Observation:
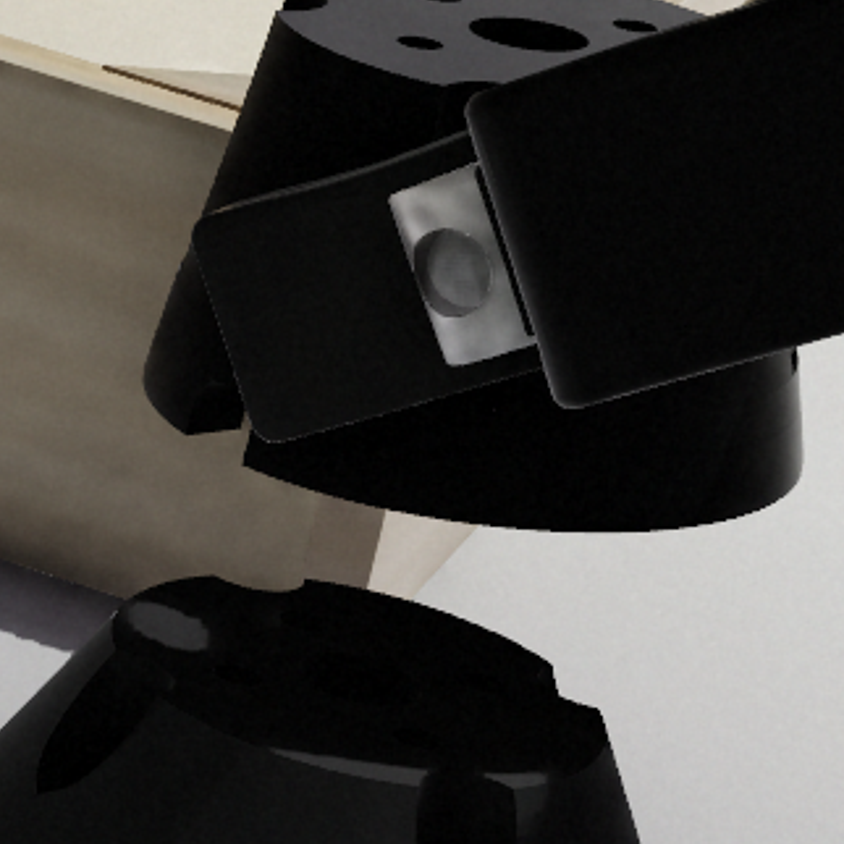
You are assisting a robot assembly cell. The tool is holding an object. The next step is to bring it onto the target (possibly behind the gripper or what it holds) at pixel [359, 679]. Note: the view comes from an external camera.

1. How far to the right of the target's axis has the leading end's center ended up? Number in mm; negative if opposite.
+4.4
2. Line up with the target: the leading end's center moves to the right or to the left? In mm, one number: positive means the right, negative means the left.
-4.4
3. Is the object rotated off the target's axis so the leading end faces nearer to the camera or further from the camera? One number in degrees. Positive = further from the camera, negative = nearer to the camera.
-1
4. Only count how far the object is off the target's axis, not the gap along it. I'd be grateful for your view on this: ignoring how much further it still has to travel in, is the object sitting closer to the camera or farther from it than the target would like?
farther
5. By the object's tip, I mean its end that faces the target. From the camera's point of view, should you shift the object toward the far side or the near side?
The near side
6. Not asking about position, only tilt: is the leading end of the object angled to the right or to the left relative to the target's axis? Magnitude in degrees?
5° right
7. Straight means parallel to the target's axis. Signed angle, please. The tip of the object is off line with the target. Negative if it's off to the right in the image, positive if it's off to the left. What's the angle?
-5°
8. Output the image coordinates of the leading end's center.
[473, 417]
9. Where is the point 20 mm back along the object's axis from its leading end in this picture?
[502, 214]
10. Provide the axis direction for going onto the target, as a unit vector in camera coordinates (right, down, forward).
[-0.23, 0.90, 0.36]
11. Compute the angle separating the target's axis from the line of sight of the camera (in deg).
69
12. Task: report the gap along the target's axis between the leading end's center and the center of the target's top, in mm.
20.8
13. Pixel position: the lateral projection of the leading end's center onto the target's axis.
[410, 472]
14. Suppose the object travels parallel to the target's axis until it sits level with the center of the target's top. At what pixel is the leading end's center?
[423, 619]
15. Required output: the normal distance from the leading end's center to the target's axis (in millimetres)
19.8
